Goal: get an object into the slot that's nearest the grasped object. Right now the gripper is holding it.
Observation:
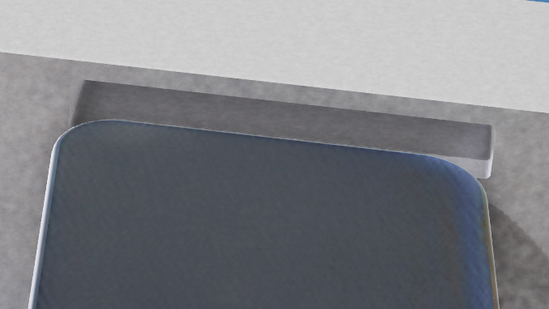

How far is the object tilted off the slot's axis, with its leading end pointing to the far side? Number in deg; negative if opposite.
-1.5
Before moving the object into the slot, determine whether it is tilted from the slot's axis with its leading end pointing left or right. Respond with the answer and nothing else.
Left
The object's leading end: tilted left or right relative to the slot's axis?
Left
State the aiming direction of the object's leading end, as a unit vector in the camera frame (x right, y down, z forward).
[0.00, -0.51, 0.86]
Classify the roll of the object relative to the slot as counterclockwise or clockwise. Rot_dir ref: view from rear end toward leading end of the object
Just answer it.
Clockwise
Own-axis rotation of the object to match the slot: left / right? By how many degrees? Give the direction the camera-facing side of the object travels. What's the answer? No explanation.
3.2° left
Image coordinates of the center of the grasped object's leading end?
(268, 158)
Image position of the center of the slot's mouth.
(281, 129)
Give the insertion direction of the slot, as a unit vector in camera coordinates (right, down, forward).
[0.08, -0.47, 0.88]
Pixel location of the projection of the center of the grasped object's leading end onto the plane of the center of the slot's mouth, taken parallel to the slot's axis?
(272, 135)
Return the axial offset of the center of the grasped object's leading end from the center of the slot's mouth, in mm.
7.8
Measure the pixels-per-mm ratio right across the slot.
5.7
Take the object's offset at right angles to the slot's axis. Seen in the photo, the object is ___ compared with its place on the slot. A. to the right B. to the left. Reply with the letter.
B
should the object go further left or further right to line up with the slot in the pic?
further right
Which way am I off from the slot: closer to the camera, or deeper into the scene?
Deeper into the scene.
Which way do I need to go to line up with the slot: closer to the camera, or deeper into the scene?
Closer to the camera.
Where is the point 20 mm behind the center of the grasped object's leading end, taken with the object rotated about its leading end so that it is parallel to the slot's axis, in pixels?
(257, 221)
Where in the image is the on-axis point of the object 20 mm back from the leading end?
(267, 225)
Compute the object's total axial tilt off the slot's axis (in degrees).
5.2
